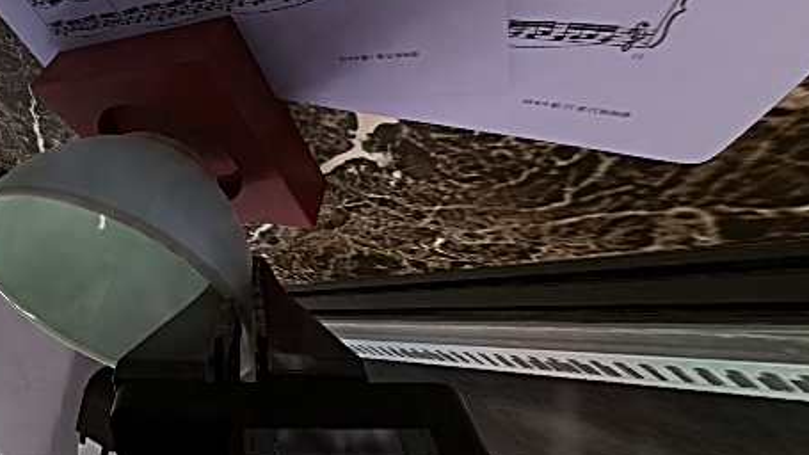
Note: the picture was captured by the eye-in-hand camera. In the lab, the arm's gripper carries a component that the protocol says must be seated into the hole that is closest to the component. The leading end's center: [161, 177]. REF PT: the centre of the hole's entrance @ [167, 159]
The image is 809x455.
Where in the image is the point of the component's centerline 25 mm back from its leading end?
[140, 220]
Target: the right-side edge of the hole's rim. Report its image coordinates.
[238, 196]
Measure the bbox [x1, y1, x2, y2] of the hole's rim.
[97, 104, 241, 203]
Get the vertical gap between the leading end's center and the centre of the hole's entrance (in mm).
9.4
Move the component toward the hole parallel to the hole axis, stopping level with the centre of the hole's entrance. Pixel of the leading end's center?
[170, 161]
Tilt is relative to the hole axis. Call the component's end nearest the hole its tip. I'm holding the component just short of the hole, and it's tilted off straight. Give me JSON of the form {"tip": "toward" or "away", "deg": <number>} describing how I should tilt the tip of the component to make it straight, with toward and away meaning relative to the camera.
{"tip": "toward", "deg": 12}
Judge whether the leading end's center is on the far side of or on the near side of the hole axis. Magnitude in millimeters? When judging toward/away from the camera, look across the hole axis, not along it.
1.0 mm to the far side
